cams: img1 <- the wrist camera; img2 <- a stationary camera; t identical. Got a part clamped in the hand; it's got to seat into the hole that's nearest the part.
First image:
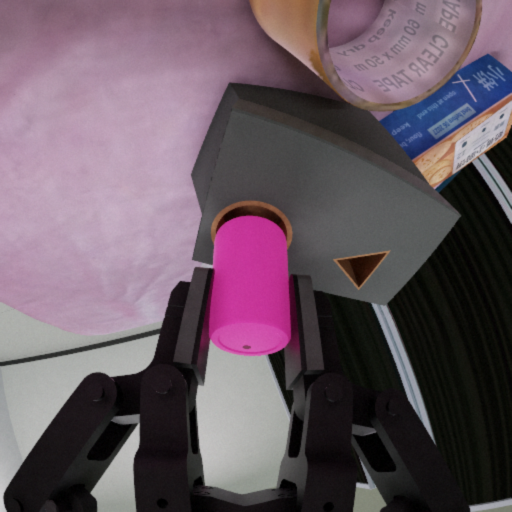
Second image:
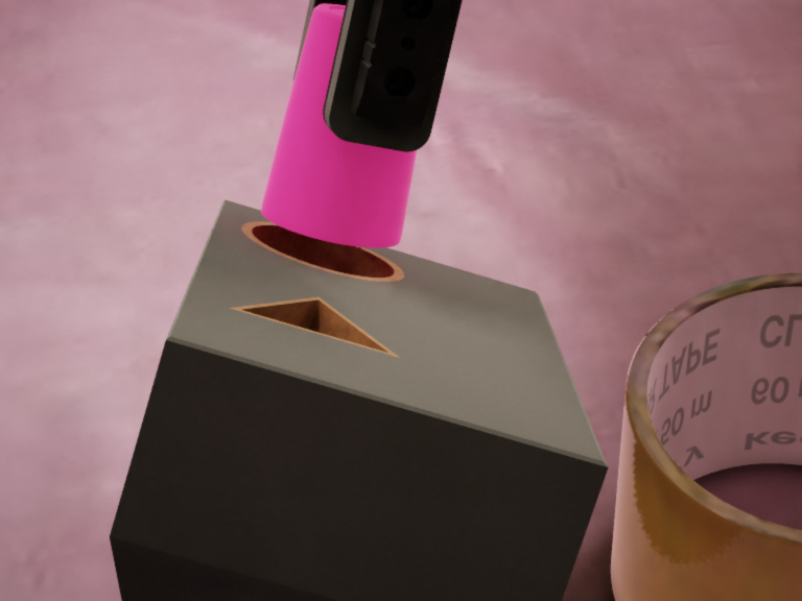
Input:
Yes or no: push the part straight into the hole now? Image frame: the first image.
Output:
No. Swing the part's tail end 5 deg toward the viewer, pivoting on its leading end. Then guide it straight in.
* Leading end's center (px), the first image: x=250, y=244
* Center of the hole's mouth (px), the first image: x=251, y=236
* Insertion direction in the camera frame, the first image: [0.02, -0.65, 0.76]
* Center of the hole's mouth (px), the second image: x=323, y=250
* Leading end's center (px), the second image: x=330, y=225
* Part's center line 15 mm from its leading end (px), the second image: x=345, y=160
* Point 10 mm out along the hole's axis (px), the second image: x=336, y=208
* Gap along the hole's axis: 6 mm
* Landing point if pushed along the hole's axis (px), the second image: x=323, y=250
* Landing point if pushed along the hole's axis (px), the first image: x=251, y=236
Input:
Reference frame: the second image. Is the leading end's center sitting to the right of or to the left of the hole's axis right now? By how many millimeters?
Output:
0 mm
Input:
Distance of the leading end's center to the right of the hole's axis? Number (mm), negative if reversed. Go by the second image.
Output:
0
